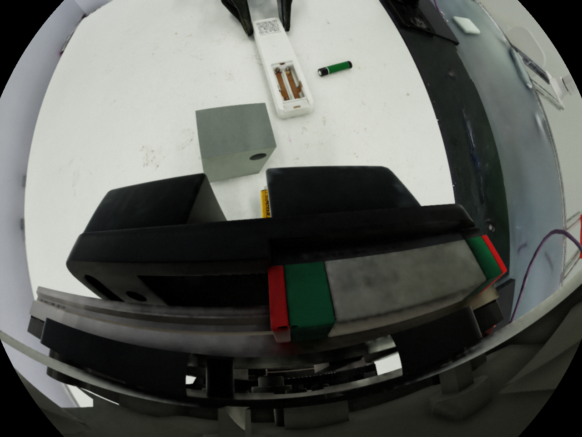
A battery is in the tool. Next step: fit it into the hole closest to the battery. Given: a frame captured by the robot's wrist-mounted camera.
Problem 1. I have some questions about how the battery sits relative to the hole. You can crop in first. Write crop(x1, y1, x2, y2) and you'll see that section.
crop(210, 130, 310, 230)
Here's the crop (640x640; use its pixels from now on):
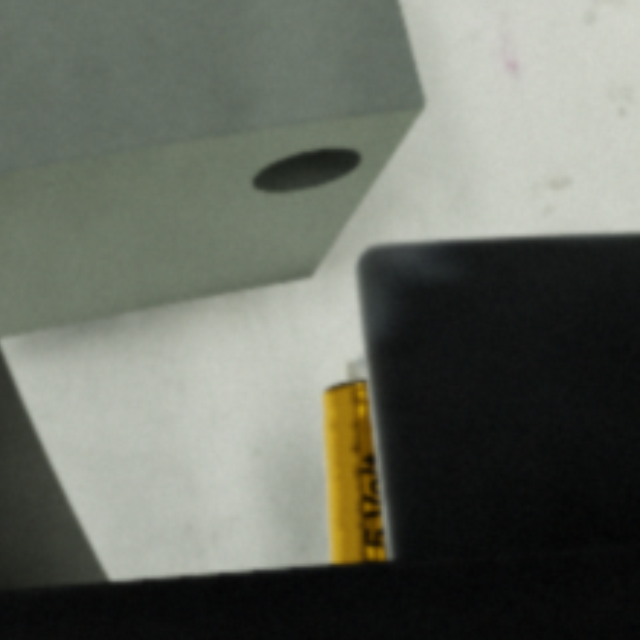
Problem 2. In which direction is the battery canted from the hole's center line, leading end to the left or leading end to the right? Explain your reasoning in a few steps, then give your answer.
Leading end at [365, 389]
10 mm back along its center line: [369, 475]
If it were straight, that would be at [386, 473]
The difference has a component of 16.0 px to the left
At about 8.82 px/mm, that's 16.0 / 8.82 = 1.8 mm
Its back end leans asin(1.8 / 10) = 10° that way, so its leading end points to the right
Answer: Right
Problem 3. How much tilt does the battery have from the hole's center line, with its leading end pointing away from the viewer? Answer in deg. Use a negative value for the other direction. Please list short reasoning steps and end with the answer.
If it were straight, the battery would be seen about 80° from end-on
It's seen about 76° from end-on
Its back end leans 80 - 76 = 4° toward the viewer, so its leading end points away from the viewer
Answer: 4
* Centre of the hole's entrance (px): [306, 170]
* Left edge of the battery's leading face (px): [320, 392]
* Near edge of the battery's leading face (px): [363, 378]
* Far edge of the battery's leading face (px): [366, 399]
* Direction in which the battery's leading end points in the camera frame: [-0.07, -0.99, 0.11]
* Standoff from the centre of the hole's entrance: 26.3 mm
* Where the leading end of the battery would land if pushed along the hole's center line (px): [313, 176]
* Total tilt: 11°
